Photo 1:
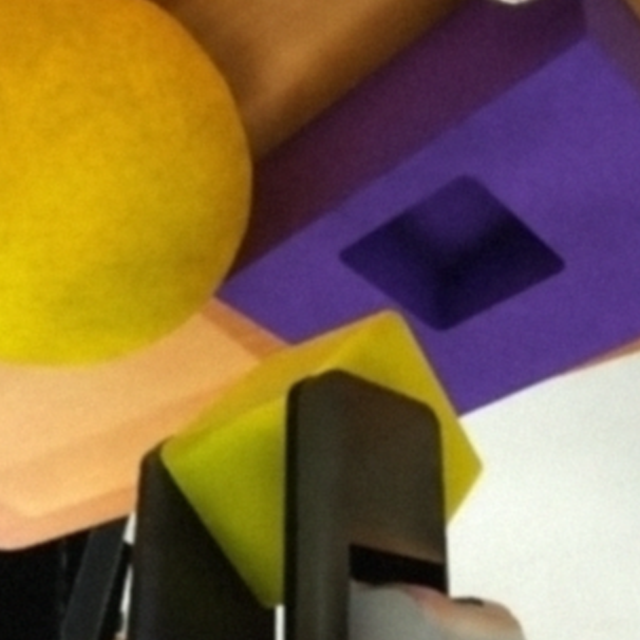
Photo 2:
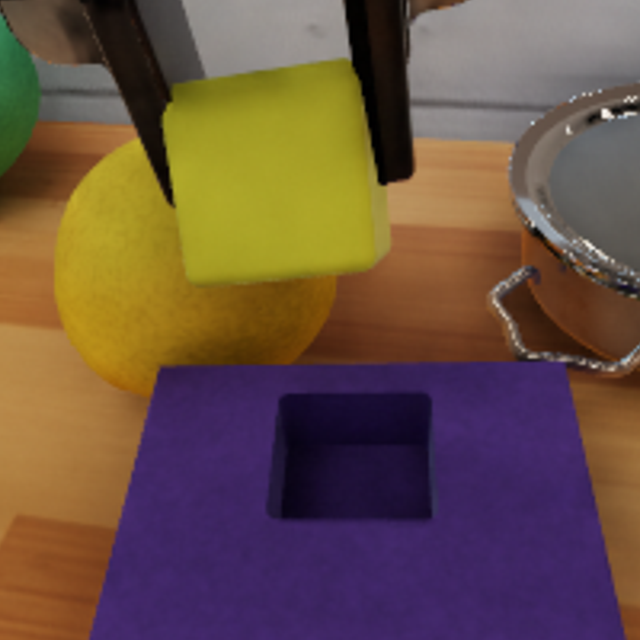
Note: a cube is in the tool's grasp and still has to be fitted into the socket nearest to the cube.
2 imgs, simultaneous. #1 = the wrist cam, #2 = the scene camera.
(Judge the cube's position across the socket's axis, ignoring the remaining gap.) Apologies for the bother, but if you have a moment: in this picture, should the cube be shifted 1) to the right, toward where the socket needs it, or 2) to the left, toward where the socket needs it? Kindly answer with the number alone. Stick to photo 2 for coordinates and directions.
1

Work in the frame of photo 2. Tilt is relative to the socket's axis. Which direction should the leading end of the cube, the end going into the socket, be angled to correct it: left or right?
left

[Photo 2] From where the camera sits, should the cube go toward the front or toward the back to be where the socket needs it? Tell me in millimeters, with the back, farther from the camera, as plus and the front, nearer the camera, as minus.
-11.6 mm

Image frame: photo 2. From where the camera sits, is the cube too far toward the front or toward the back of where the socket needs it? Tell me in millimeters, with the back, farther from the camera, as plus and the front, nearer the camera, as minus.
+11.6 mm

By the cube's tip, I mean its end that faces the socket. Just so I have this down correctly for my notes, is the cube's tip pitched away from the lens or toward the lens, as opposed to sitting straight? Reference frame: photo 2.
Toward
